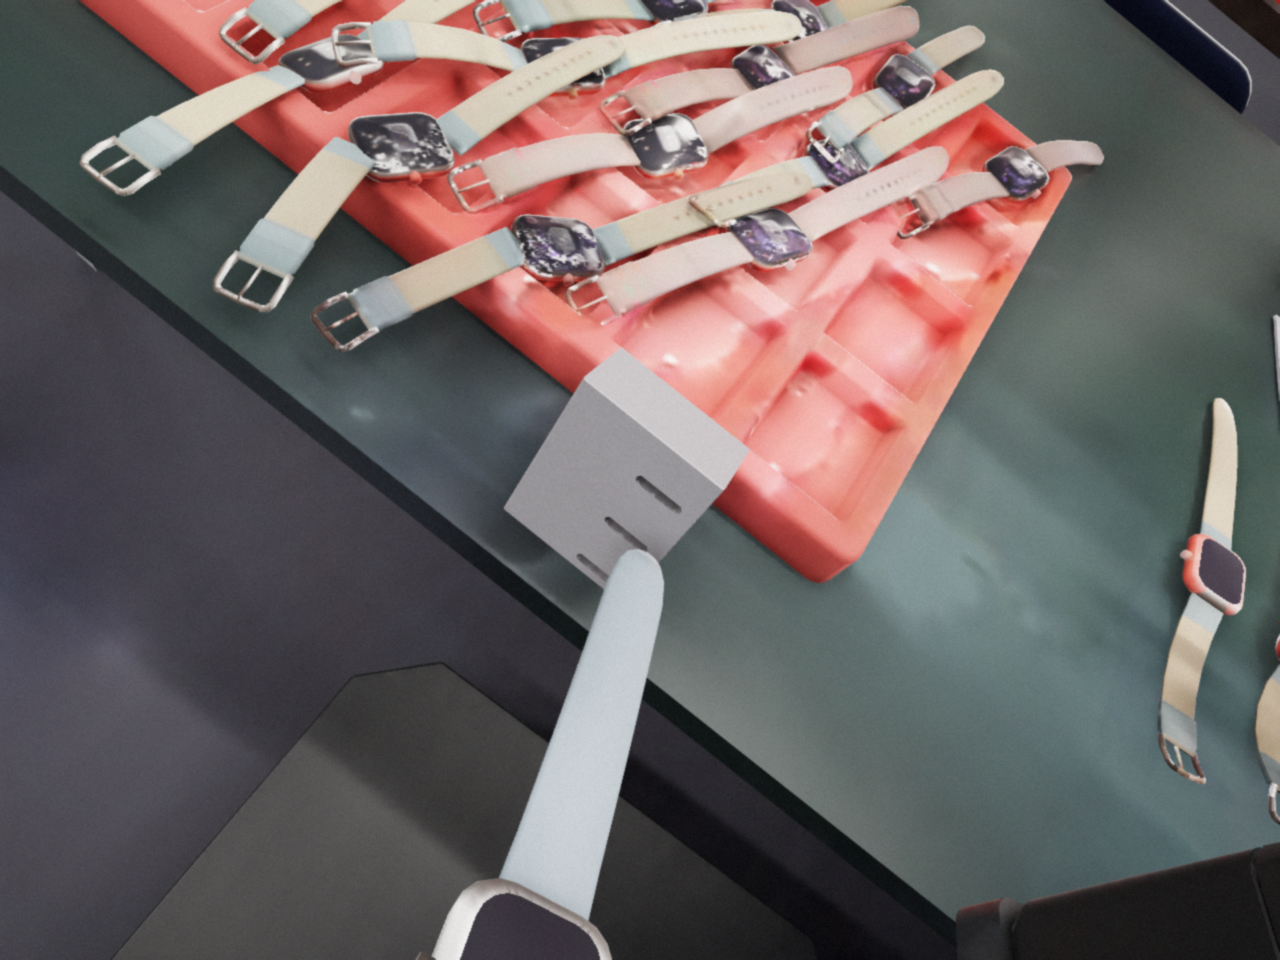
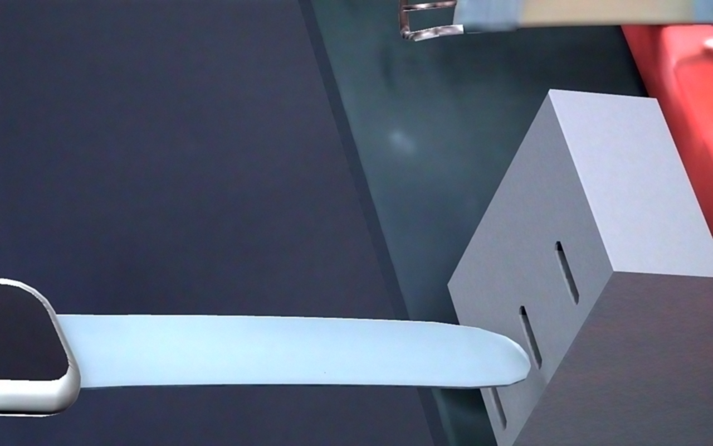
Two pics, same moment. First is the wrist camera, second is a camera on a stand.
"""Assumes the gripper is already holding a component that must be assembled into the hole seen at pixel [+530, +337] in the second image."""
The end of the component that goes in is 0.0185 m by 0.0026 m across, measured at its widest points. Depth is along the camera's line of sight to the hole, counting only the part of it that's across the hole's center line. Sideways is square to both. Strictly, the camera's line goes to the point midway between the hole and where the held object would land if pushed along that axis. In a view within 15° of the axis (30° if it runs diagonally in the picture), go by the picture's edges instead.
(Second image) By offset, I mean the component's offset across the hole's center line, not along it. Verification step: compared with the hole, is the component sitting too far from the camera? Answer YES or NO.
NO
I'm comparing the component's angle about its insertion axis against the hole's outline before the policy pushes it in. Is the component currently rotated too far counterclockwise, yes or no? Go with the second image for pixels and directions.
Yes.
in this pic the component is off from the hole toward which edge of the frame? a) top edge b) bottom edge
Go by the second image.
b
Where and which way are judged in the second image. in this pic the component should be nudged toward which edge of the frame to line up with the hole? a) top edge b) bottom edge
a
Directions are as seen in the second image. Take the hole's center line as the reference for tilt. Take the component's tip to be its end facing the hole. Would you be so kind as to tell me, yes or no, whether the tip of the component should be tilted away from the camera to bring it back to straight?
No
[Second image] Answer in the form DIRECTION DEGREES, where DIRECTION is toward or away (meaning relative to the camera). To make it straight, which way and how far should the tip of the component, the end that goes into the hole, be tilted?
toward 15
